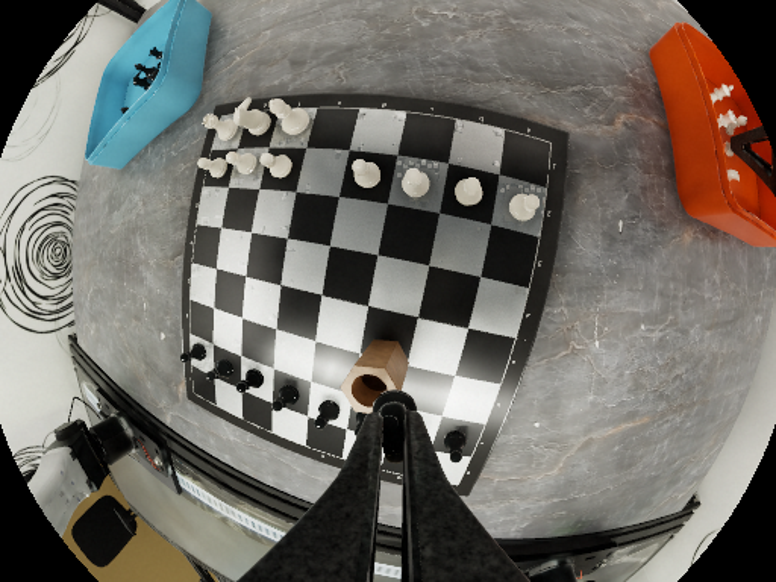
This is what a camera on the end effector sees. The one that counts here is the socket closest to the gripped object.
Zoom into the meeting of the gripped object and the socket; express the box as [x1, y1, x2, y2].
[300, 280, 480, 460]
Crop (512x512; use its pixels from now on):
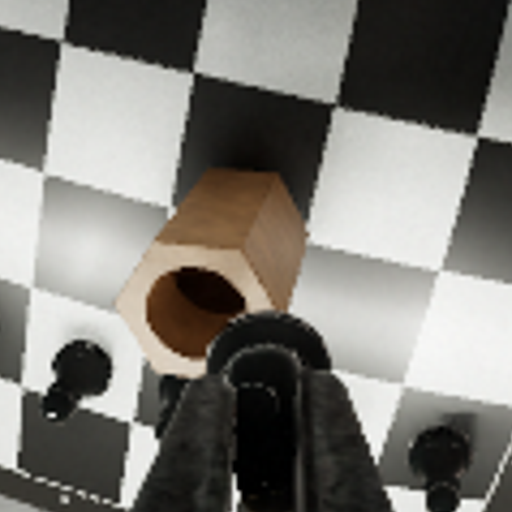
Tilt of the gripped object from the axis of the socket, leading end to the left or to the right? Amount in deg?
7° left
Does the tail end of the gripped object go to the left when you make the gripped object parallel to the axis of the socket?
yes
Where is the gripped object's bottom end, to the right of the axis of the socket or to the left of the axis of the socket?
right
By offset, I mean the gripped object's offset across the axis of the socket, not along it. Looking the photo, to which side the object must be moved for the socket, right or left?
Left
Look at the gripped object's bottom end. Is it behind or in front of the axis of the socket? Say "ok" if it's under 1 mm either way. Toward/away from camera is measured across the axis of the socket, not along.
in front
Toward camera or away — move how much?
10 mm away from the camera.
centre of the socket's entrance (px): (196, 315)
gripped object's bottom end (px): (268, 358)
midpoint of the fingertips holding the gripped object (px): (266, 411)
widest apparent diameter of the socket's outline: 108 px
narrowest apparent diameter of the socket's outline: 90 px
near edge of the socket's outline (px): (213, 271)
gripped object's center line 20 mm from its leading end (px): (266, 437)
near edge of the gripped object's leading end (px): (290, 309)
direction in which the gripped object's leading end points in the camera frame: [0.04, -0.14, 0.99]
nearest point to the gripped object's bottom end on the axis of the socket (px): (165, 375)
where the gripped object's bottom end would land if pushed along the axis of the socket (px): (287, 297)
